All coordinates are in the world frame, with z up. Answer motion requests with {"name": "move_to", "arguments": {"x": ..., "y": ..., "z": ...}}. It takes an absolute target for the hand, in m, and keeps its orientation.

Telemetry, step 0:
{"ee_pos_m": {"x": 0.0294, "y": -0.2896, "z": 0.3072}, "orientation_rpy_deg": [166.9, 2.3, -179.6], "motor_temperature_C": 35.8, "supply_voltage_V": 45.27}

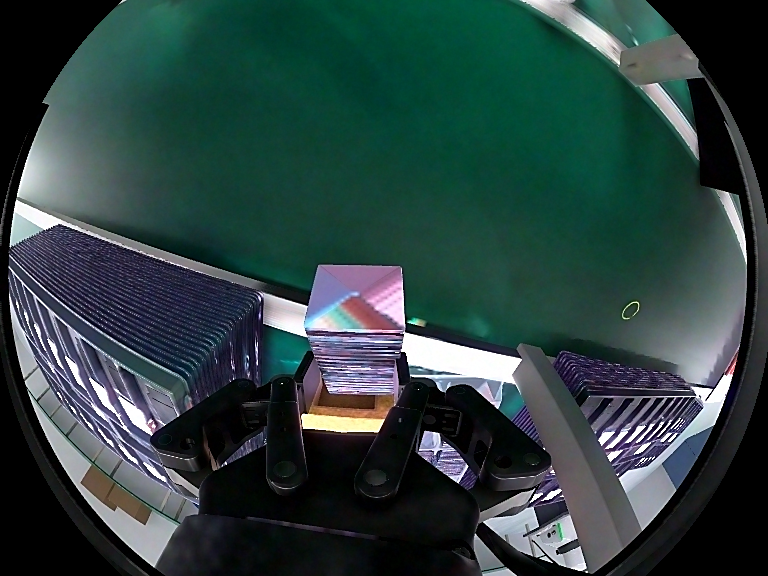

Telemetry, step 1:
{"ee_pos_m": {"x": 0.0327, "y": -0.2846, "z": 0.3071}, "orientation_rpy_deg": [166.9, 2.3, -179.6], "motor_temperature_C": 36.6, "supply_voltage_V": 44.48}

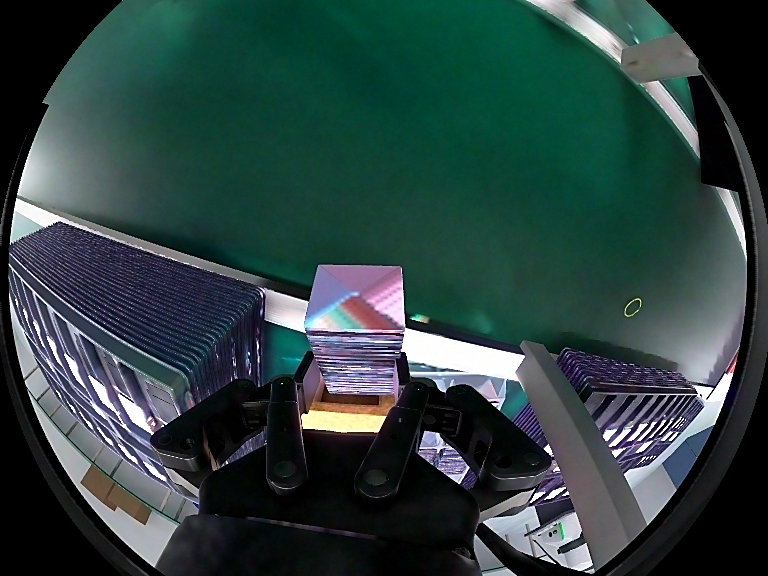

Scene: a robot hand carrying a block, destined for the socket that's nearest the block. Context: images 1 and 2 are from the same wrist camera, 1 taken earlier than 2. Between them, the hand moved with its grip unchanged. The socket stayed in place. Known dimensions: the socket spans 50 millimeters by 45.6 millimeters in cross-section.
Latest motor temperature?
36.6 C
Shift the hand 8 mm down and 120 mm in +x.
{"name": "move_to", "arguments": {"x": 0.1527, "y": -0.2846, "z": 0.2991}}
